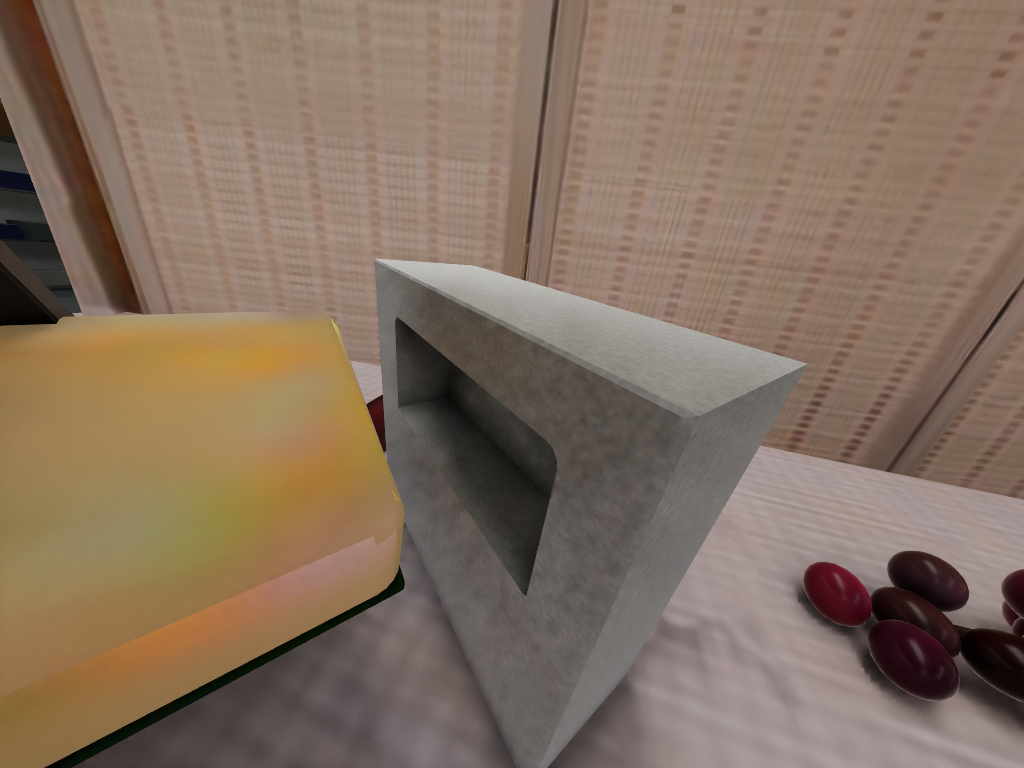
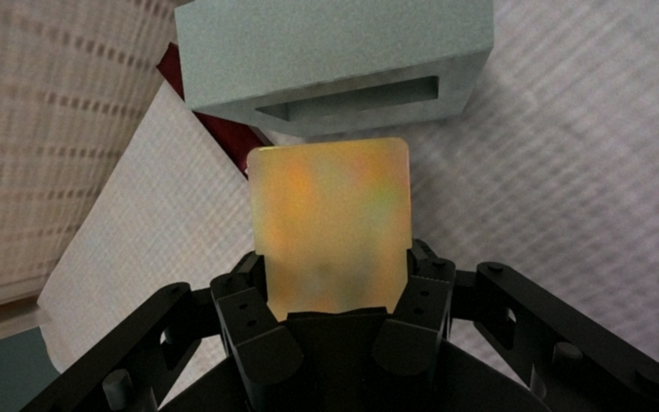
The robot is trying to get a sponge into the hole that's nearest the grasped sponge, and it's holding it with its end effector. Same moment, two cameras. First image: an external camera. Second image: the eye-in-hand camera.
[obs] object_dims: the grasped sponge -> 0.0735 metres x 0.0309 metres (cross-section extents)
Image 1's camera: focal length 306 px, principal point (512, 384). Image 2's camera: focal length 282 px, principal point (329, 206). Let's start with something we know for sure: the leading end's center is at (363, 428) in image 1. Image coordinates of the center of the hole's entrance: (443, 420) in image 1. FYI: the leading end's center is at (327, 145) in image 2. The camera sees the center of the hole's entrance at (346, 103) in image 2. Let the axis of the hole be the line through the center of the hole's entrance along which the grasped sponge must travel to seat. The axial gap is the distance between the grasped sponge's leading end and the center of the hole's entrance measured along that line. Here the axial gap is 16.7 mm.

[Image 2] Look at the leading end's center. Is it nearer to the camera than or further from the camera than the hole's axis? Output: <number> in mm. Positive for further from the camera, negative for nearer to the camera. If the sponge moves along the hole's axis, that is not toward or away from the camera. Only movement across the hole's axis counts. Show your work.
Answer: Image 2: leading end at (327, 145), hole at (346, 103)
Image 1: leading end at (363, 428), hole at (443, 420)
Let g be the gap along the axis, d the offset away from image 2's camera, and s the offset to the right in image 2
s ≈ -10.5 mm
In image 2 it looks 18.4 mm out along the axis: 0.97 g + 0.25 d + 0.01 s = 18.4
In image 1 it looks -3.0 mm across the axis (down is positive): 0.59 d + 0.81 s = -3.0
Solving: g = 16.7 mm, d = 9.3 mm
Answer: 9.3

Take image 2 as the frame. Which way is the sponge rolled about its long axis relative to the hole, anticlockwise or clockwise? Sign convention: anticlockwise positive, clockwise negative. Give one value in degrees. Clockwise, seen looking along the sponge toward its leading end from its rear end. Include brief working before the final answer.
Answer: Across its leading end, its midline runs from (255, 150) to (402, 139)
Matched to the hole, that would run from (263, 151) to (403, 137)
So it's rolled about 16° clockwise
Answer: -16

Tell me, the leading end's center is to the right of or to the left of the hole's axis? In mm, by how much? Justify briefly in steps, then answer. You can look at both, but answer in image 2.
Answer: Leading end at (327, 145), hole at (346, 103)
Gap along the axis ≈ 16.7 mm
Pushed straight in, it lands at (324, 110)
Its miss has a component of 22.2 px to the left
Scale that way ≈ 2.12 px/mm
Offset = 22.2 / 2.12 = 10.5 mm
Answer: 10.5 mm left

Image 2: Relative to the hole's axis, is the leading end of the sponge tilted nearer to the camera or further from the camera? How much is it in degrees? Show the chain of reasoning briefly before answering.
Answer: Leading end at (327, 145)
50 mm back along its center line: (333, 244)
If it were straight, that would be at (334, 244)
The difference has a component of 0.3 px further from the camera
At about 0.46 px/mm, that's 0.3 / 0.46 = 0.7 mm
Its rear end leans asin(0.7 / 50) = 1° that way, so its leading end points nearer to the camera
Answer: 1° nearer

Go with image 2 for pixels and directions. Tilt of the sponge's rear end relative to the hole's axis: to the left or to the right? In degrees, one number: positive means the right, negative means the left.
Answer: 0
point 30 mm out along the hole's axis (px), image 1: (306, 454)
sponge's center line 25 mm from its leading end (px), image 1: (240, 456)
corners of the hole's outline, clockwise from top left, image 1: (394, 314), (561, 452), (525, 598), (398, 408)
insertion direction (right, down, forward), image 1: [0.81, -0.16, 0.57]
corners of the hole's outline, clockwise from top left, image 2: (251, 108), (439, 74), (437, 98), (289, 121)
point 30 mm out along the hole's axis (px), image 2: (350, 170)
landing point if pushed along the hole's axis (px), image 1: (425, 414)
